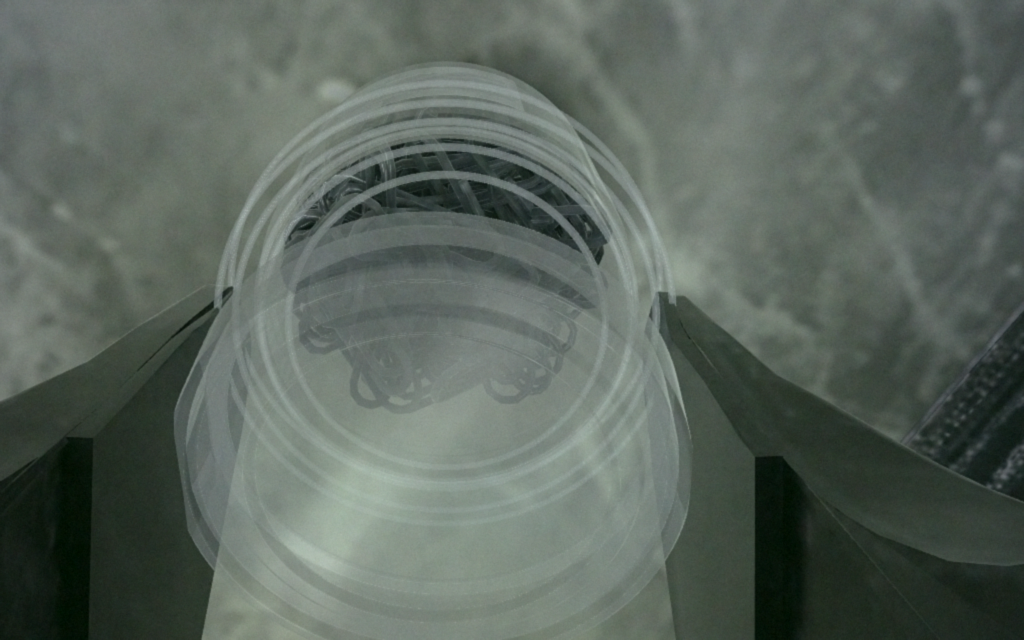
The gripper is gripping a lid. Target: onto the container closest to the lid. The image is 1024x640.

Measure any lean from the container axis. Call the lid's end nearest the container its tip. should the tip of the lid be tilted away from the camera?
yes
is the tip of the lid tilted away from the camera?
no
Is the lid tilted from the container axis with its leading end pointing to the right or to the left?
right
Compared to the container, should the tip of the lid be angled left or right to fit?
Left.
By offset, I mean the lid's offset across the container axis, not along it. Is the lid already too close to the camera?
No
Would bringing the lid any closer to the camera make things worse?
No
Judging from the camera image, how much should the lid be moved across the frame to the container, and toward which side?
1 mm toward the right
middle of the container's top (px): (448, 331)
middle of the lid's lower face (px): (438, 427)
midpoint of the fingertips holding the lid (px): (444, 282)
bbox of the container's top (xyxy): [257, 144, 636, 494]
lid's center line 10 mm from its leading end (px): (433, 480)
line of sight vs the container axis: 23°
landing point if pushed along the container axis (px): (438, 387)
